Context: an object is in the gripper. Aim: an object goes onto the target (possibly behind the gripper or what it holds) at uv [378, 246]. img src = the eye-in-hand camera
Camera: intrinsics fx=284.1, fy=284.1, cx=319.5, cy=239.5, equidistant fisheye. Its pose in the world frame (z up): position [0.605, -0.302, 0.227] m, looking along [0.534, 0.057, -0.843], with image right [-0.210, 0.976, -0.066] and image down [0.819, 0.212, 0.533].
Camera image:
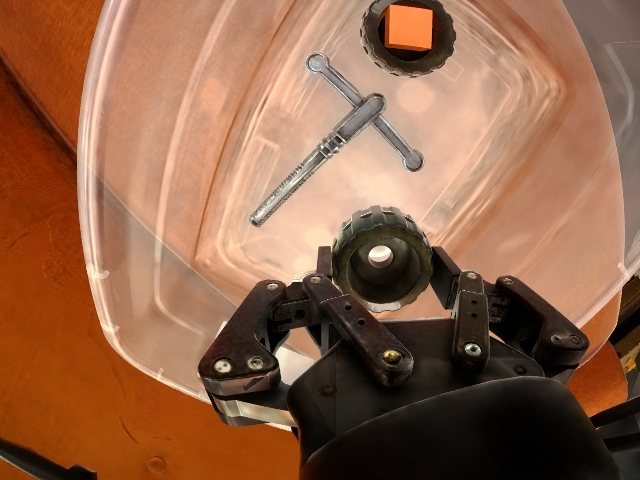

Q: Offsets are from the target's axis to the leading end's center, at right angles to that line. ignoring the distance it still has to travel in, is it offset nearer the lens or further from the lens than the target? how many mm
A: nearer the lens, 9.7 mm
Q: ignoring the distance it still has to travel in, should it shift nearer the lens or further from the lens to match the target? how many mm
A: further from the lens, 9.7 mm
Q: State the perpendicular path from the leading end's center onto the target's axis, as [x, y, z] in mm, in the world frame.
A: [8.6, 4.6, 0.0]
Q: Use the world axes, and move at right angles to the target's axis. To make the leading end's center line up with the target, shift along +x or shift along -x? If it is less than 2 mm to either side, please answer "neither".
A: +x
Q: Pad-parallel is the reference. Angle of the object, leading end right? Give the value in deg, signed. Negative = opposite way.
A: 4
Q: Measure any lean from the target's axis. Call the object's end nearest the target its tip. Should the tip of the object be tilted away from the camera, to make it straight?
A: No
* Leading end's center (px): [379, 250]
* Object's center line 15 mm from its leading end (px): [381, 260]
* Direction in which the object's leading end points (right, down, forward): [0.10, -0.37, 0.93]
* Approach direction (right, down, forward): [0.07, -0.53, 0.84]
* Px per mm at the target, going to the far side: 1.2
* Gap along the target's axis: 19.4 mm
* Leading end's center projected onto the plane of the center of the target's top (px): [376, 234]
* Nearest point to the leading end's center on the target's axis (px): [381, 262]
